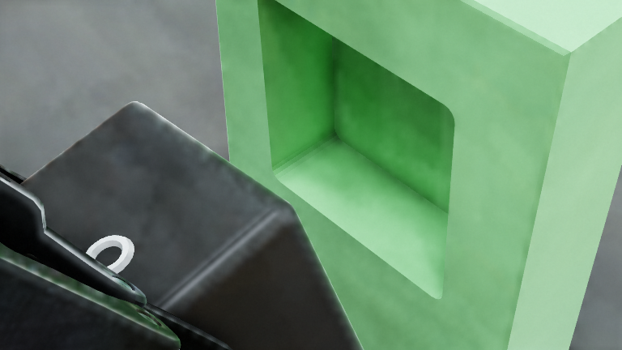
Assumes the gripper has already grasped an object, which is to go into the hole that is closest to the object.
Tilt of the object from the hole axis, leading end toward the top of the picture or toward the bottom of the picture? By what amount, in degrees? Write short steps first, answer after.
Leading end at [257, 236]
20 mm back along its center line: [202, 283]
If it were straight, that would be at [201, 274]
The difference has a component of 8.1 px toward the bottom of the picture
At about 3.75 px/mm, that's 8.1 / 3.75 = 2.2 mm
Its tail end leans asin(2.2 / 20) = 6° that way, so its leading end points toward the top of the picture
=> 6 degrees up

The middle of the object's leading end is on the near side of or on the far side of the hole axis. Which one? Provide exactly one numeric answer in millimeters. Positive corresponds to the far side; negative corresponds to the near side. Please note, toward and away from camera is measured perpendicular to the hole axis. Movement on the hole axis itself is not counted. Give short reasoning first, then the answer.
Leading end at [257, 236], hole at [350, 148]
Gap along the axis ≈ 39.1 mm
Pushed straight in, it lands at [358, 167]
Its miss has a component of 4.1 px to the far side
Scale that way ≈ 1.8 px/mm
Offset = 4.1 / 1.8 = 2.3 mm
=> 2.3

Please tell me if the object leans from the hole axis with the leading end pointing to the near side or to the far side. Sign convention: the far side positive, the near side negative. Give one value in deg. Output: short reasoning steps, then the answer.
Leading end at [257, 236]
20 mm back along its center line: [202, 283]
If it were straight, that would be at [201, 274]
The difference has a component of 5.1 px to the far side
At about 1.35 px/mm, that's 5.1 / 1.35 = 3.8 mm
Its tail end leans asin(3.8 / 20) = 11° that way, so its leading end points to the near side
=> -11

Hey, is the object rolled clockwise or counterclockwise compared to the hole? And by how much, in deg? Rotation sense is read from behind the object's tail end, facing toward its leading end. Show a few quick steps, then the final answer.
Across its leading end, its midline runs from [185, 182] to [345, 300]
Matched to the hole, that would run from [177, 166] to [351, 316]
So it's rolled about 11° counterclockwise
=> 11 degrees counterclockwise
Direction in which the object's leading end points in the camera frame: [0.73, -0.61, 0.31]
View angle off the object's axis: 76 degrees
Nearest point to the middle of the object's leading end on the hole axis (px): [249, 216]
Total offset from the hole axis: 6.2 mm
